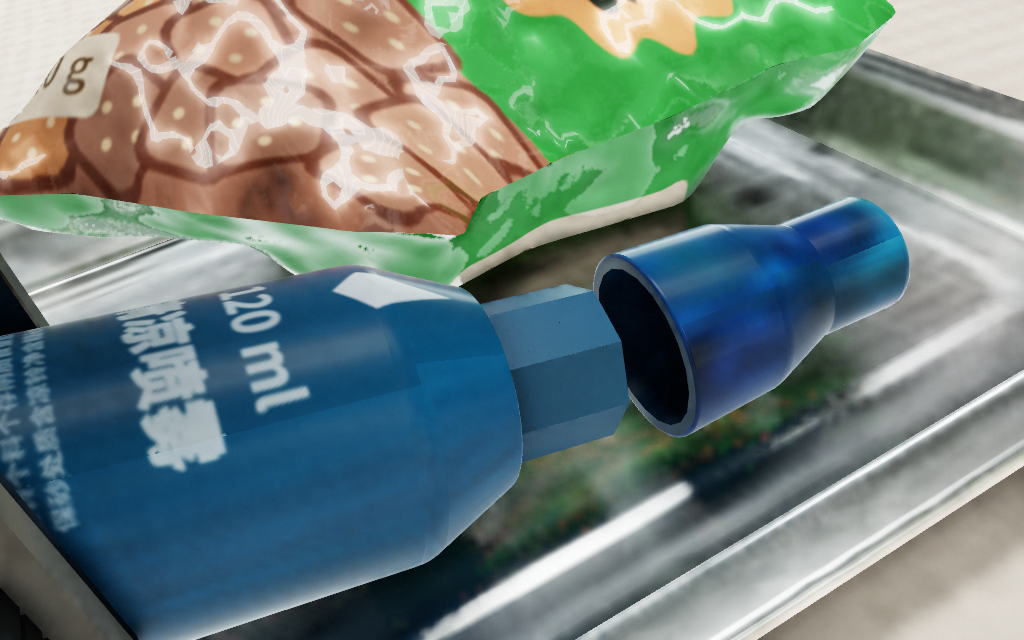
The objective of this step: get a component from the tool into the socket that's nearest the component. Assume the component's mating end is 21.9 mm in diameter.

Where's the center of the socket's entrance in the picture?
[641, 347]

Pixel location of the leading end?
[589, 358]

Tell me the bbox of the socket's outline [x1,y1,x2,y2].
[599, 268, 687, 423]

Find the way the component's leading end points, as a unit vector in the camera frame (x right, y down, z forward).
[0.91, -0.22, 0.35]

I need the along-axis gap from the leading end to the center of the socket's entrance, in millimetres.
7.5 mm

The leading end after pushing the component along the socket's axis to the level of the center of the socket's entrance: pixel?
[632, 340]

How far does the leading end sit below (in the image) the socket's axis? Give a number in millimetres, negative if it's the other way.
-1.5

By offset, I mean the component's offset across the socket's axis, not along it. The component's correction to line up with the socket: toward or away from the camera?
Toward

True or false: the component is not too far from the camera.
False

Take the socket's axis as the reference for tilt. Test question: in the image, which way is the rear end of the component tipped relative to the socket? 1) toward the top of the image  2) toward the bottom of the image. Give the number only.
1

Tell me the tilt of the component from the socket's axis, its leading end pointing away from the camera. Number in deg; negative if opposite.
5

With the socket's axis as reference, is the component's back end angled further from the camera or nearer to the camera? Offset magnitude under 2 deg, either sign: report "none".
nearer
